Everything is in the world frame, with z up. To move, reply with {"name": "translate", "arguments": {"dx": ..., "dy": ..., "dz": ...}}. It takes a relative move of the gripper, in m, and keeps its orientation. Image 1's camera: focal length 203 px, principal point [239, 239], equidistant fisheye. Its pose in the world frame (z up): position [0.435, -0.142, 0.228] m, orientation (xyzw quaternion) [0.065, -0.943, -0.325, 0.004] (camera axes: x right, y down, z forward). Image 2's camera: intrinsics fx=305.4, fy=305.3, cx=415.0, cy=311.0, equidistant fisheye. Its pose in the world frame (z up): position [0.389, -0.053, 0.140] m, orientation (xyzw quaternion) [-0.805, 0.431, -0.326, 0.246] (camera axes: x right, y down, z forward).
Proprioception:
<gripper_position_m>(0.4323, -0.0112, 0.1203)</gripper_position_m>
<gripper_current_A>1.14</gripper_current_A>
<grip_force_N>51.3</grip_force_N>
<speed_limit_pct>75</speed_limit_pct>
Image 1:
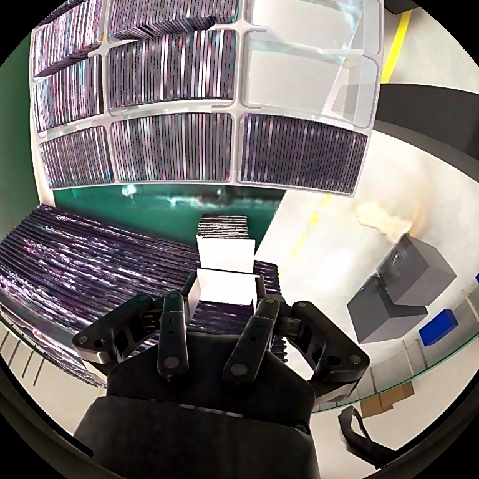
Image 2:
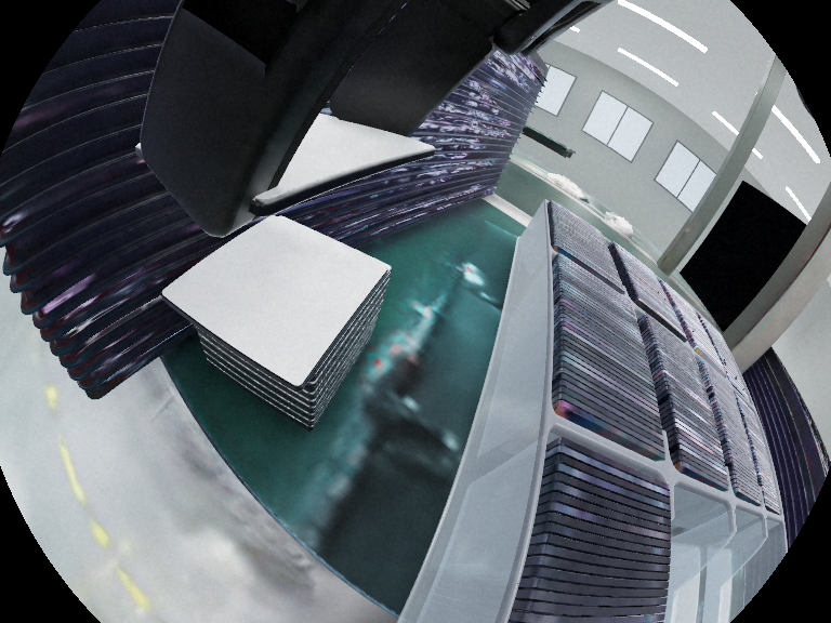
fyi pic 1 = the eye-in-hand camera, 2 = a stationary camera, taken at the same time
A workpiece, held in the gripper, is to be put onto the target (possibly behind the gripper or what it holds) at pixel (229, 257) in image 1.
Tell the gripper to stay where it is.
{"name": "translate", "arguments": {"dx": 0.0000, "dy": 0.0000, "dz": 0.0000}}
